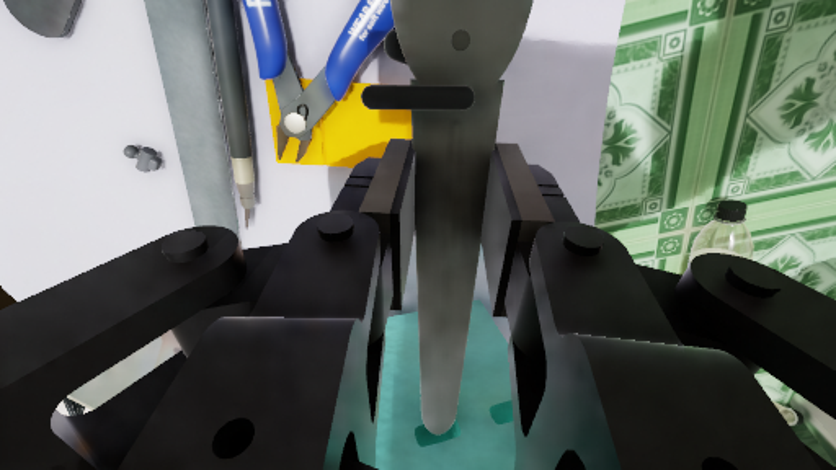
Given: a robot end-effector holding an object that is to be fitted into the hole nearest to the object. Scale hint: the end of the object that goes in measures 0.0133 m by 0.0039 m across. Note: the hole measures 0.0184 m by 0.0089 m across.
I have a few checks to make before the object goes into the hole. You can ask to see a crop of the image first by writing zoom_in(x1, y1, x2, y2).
zoom_in(370, 300, 540, 470)
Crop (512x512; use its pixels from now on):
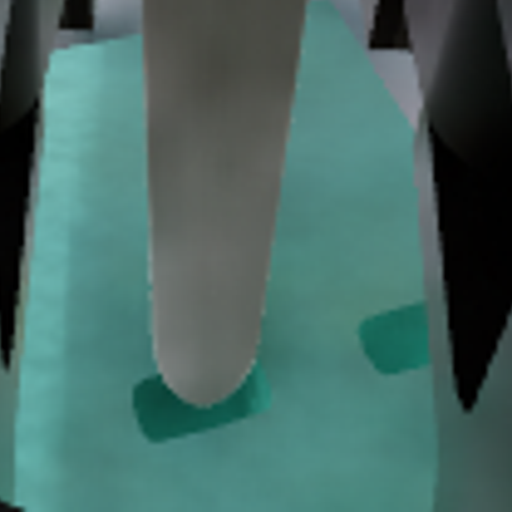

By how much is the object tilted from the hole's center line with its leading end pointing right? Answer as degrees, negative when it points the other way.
0

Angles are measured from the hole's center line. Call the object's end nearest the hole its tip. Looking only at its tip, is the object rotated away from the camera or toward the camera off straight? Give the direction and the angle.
Toward the camera, 2°

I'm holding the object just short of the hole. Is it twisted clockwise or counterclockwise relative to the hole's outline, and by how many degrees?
Clockwise, 15 degrees.

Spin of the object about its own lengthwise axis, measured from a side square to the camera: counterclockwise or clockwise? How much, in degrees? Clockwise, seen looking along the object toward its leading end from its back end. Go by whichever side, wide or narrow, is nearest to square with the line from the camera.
Counterclockwise, 6°

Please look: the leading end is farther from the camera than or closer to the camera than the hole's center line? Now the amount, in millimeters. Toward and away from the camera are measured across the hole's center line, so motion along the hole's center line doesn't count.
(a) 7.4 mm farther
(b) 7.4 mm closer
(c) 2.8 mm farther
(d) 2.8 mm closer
b

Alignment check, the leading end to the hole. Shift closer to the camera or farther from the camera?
Farther
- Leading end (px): (202, 396)
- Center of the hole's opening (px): (202, 395)
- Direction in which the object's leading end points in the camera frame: [0.00, 0.88, 0.48]
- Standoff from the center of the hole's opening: 12.6 mm
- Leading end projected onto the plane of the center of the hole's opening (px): (199, 452)
